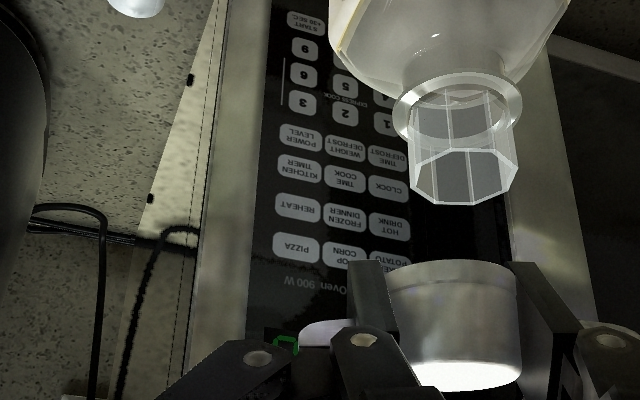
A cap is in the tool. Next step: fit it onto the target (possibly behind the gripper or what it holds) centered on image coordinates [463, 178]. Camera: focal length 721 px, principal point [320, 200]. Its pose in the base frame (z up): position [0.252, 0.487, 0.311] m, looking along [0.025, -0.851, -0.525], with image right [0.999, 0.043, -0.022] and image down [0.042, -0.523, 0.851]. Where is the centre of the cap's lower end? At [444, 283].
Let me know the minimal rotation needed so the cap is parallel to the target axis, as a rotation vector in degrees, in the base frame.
[-5, -1, 0]

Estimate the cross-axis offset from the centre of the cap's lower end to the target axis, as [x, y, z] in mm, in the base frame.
[5.8, 3.2, 0.0]

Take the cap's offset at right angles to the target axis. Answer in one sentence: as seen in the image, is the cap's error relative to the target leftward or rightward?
Its error is leftward.

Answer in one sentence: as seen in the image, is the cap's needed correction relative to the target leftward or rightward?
Its needed correction is rightward.

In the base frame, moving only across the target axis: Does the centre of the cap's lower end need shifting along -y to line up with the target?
no

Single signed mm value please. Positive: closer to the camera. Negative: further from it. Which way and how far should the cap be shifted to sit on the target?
1.7

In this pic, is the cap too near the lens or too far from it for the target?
Too far

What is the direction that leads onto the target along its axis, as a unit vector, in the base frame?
[0.00, 0.00, -1.00]

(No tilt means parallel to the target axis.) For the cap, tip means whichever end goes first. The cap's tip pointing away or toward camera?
toward

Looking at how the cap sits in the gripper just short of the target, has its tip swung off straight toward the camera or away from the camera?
Its tip has swung 5° toward the camera.

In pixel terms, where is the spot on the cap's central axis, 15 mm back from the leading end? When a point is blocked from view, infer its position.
[449, 348]

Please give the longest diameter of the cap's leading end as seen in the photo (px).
141

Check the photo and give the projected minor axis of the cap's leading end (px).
46

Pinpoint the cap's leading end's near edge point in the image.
[440, 258]

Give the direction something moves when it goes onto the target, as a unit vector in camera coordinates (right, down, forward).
[0.02, -0.85, 0.52]

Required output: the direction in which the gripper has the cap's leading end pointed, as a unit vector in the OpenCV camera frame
[0.00, -0.90, 0.44]

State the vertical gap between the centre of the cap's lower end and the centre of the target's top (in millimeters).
26.9

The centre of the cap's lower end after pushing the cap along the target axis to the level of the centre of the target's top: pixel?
[436, 184]

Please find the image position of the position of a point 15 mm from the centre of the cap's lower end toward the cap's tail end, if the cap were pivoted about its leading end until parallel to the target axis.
[449, 346]
